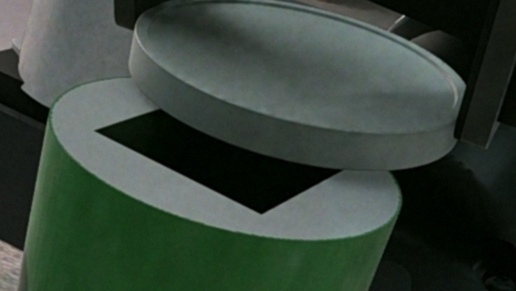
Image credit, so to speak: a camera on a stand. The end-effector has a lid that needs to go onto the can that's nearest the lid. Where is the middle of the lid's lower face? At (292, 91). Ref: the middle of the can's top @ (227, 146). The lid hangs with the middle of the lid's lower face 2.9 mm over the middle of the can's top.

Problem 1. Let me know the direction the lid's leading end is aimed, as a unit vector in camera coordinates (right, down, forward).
[-0.16, 0.84, 0.52]
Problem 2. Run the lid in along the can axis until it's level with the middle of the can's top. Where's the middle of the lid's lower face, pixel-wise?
(288, 104)
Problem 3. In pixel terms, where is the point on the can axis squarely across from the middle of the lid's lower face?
(231, 132)
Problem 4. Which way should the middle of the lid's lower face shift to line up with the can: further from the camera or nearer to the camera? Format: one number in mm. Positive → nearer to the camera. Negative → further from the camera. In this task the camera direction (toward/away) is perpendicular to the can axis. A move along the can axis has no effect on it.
33
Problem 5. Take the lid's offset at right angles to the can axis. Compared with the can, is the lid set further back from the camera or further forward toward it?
Further back
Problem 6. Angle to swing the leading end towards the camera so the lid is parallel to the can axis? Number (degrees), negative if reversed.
3
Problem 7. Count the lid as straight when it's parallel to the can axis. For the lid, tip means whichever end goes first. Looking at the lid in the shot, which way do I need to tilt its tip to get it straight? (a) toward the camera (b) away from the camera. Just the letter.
a
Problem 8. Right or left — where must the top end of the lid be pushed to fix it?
It must be pushed to the right.
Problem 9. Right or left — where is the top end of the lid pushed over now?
It is pushed over to the left.
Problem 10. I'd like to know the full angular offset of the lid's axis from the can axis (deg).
4 deg
